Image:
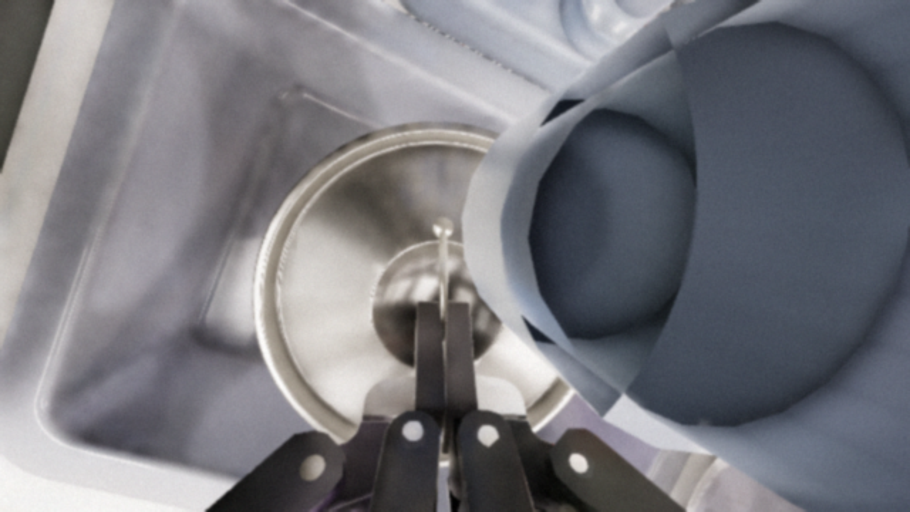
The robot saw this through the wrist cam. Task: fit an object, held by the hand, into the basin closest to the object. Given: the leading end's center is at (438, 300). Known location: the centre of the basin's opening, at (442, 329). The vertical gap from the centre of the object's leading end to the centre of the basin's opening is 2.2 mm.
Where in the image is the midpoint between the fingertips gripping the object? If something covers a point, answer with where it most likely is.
(440, 324)
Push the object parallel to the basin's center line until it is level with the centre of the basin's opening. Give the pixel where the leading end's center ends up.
(437, 298)
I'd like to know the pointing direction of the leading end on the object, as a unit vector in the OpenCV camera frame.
[-0.10, -0.15, 0.98]
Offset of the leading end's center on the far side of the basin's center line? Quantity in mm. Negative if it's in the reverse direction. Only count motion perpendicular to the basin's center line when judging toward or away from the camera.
-11.8
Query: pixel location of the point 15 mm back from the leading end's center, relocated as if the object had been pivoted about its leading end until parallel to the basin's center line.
(443, 313)
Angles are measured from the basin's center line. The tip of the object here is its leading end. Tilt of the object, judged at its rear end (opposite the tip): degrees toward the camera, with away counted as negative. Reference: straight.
2°
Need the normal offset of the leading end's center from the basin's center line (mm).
12.0
